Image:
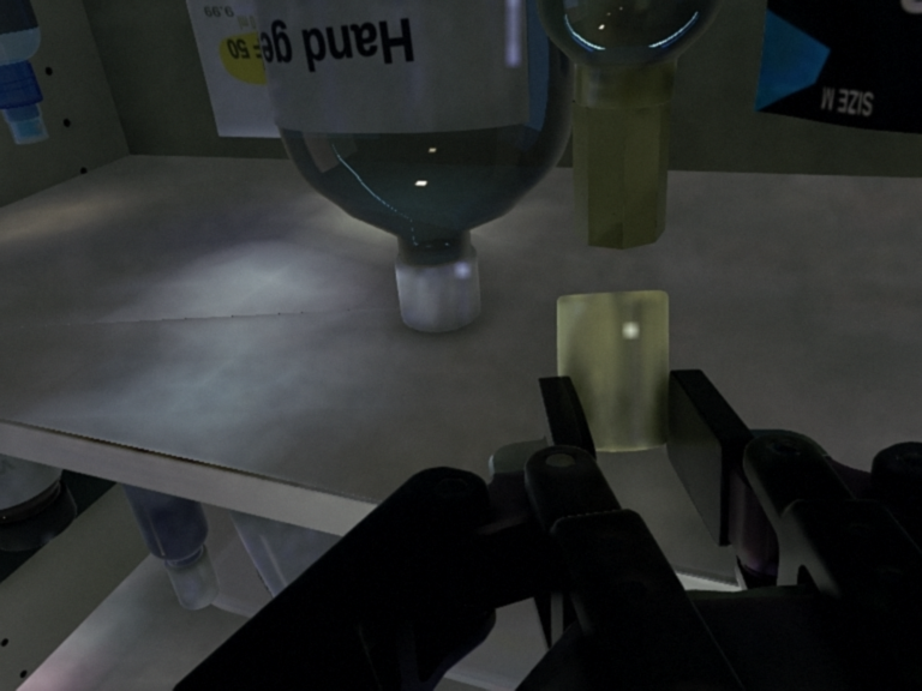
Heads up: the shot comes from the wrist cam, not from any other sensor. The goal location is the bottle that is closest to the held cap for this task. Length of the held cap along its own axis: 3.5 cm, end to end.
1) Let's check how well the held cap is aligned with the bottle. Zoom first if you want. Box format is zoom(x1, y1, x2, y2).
zoom(380, 150, 730, 500)
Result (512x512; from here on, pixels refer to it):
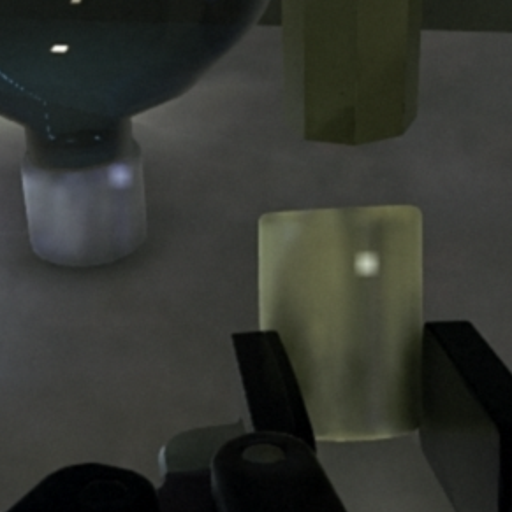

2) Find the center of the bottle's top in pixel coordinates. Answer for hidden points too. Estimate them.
[350, 120]

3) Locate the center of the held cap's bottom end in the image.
[338, 209]

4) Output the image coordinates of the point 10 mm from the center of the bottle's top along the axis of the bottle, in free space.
[349, 177]

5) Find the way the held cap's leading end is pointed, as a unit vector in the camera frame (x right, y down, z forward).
[-0.05, -1.00, -0.04]

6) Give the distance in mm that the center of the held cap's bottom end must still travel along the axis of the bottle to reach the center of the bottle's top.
10.0 mm

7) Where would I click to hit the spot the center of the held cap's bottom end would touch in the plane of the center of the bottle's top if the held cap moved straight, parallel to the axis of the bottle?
[339, 149]

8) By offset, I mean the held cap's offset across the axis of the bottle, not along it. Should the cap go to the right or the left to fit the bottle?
It should go to the right.

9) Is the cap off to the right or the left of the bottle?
It's off to the left.

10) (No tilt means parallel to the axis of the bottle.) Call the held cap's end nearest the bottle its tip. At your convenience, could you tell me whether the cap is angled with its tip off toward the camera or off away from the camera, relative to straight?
Away

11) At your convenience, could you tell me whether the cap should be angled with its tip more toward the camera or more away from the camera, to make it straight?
Toward

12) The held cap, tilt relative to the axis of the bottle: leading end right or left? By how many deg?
3° left

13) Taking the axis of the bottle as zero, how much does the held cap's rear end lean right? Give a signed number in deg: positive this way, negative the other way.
3

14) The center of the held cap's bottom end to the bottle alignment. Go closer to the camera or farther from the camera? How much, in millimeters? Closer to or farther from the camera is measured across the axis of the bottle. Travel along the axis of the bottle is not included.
11.9 mm farther

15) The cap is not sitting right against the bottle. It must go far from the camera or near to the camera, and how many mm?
Far from the camera, by 11.9 mm.
